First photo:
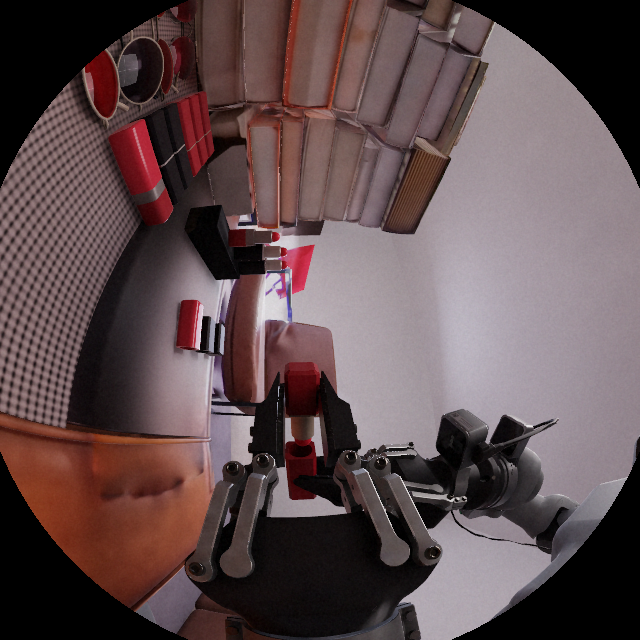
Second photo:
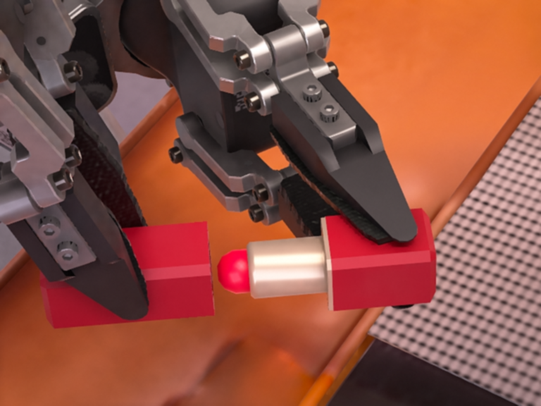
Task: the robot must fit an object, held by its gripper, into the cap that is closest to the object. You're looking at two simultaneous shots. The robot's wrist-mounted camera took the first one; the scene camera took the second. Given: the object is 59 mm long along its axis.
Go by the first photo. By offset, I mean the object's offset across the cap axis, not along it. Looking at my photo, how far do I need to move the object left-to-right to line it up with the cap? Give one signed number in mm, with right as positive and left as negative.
-2 mm

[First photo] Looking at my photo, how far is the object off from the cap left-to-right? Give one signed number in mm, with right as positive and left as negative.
+2 mm

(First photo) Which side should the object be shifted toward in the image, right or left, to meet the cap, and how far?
Left, 2 mm

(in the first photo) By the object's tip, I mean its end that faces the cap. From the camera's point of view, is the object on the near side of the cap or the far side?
The far side.
